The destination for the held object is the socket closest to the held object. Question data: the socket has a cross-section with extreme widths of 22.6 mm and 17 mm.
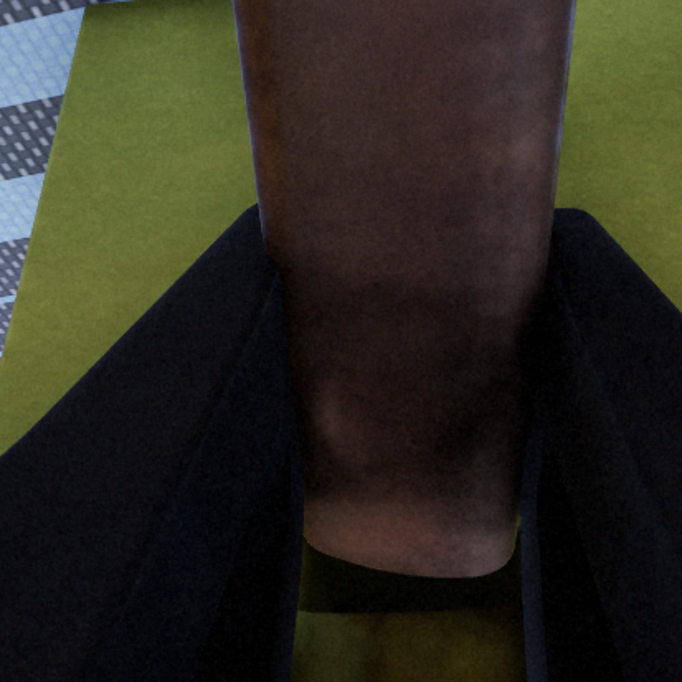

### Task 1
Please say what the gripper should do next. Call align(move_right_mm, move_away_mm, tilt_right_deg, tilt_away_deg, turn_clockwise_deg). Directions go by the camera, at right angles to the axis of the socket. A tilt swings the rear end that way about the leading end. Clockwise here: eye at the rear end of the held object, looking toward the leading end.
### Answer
align(-0.3, 1.3, -5, -5, -11)
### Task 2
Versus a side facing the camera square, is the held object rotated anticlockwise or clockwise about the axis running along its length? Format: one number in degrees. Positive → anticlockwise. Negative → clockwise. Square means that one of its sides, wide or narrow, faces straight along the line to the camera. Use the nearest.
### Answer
-11.1
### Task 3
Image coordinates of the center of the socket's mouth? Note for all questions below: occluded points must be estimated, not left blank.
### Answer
(405, 518)
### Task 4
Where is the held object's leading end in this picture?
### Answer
(409, 526)
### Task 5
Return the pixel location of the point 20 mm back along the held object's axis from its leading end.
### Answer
(408, 354)
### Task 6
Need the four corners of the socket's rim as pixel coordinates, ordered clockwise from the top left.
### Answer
(277, 441), (533, 427), (549, 605), (265, 617)
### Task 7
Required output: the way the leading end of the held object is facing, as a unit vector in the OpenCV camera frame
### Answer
[0.02, 0.59, 0.81]
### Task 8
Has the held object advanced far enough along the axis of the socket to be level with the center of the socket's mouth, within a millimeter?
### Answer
yes
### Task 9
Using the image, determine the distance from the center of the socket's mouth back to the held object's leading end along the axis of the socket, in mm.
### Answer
0.8 mm
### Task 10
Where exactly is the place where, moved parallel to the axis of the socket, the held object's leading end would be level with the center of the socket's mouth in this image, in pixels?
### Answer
(410, 531)
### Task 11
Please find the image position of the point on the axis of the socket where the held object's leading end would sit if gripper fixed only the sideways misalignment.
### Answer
(404, 513)
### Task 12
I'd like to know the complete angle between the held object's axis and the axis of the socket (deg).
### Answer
7.2 deg
